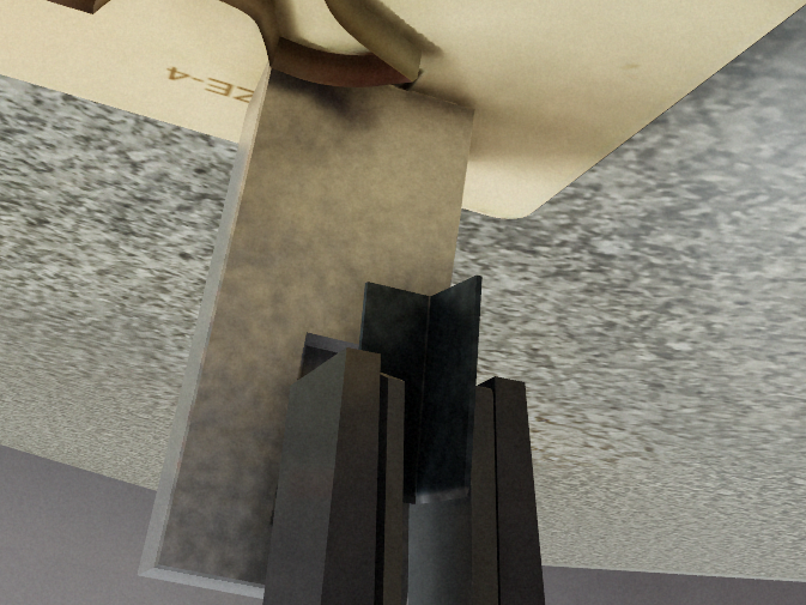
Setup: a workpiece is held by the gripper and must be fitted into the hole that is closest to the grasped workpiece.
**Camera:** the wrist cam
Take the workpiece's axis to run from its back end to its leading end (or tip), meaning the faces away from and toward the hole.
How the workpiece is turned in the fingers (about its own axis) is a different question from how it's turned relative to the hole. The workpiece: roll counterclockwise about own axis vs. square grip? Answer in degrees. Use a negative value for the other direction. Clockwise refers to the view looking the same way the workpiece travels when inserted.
-1
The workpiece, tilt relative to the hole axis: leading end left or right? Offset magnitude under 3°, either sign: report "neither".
Left
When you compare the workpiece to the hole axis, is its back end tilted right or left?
Right
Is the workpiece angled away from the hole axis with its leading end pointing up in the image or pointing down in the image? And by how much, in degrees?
1° up
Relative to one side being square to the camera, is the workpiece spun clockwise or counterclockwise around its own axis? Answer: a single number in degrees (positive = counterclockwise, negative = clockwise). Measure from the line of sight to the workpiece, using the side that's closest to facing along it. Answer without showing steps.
-26
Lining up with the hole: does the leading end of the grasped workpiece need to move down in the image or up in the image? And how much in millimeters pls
0.4 mm up
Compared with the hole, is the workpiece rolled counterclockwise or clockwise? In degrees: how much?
4° counterclockwise
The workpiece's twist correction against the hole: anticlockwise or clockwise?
The twist correction is clockwise.
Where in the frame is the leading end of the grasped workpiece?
(390, 391)
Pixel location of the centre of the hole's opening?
(330, 434)
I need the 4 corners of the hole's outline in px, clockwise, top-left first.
(306, 332), (386, 351), (356, 542), (269, 524)
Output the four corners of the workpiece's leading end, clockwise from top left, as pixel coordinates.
(365, 283), (432, 299), (417, 505), (344, 493)
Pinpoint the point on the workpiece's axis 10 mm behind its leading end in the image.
(431, 377)
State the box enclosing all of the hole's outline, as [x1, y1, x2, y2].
[269, 332, 386, 542]
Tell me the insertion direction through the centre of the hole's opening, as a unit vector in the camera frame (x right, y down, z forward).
[-0.29, 0.37, 0.89]
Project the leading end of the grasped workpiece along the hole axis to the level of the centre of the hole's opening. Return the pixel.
(320, 436)
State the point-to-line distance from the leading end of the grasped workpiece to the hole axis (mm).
1.6
